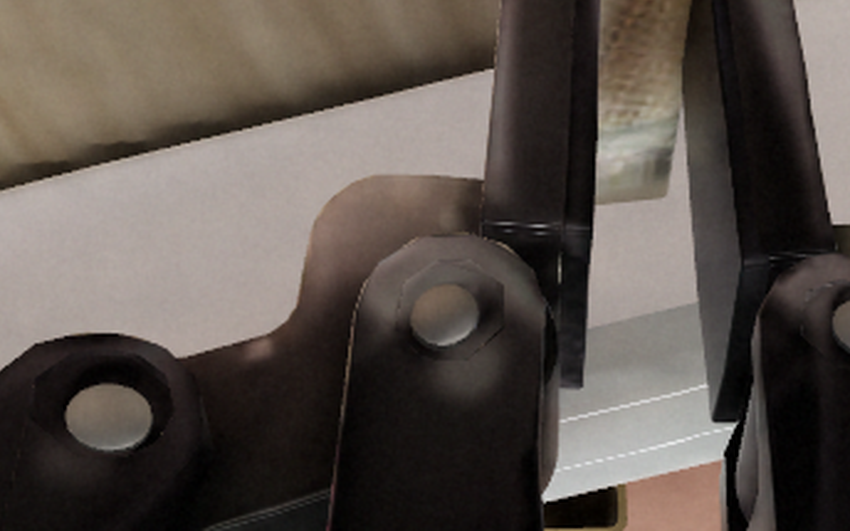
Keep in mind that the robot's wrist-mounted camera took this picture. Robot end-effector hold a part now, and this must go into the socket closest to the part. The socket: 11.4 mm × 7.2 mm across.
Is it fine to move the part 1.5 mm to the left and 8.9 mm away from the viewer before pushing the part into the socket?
No. That move goes the wrong way. Twist the part 7° clockwise, as seen from its tail end. Shift the part 1.5 mm to the left and 8.9 mm toward the viewer. Then guide it straight in.
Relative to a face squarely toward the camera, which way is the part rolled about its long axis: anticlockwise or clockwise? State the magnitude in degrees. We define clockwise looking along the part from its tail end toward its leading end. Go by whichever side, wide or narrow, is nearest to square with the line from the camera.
Anticlockwise, 14°
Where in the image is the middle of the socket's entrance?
[572, 500]
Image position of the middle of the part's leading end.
[621, 183]
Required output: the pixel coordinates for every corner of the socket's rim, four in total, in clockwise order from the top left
[527, 473], [617, 471], [618, 527], [527, 529]
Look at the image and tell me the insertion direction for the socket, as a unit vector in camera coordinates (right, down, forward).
[-0.10, 0.64, 0.76]
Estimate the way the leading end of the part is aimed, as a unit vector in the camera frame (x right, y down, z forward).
[-0.10, 0.65, 0.75]
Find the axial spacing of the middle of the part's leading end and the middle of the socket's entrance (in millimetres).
61.2 mm
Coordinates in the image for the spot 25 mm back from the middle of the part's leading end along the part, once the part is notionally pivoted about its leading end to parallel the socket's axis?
[638, 37]
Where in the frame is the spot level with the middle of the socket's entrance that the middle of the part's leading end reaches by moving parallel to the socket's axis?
[592, 433]
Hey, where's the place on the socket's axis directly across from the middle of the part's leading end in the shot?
[597, 260]
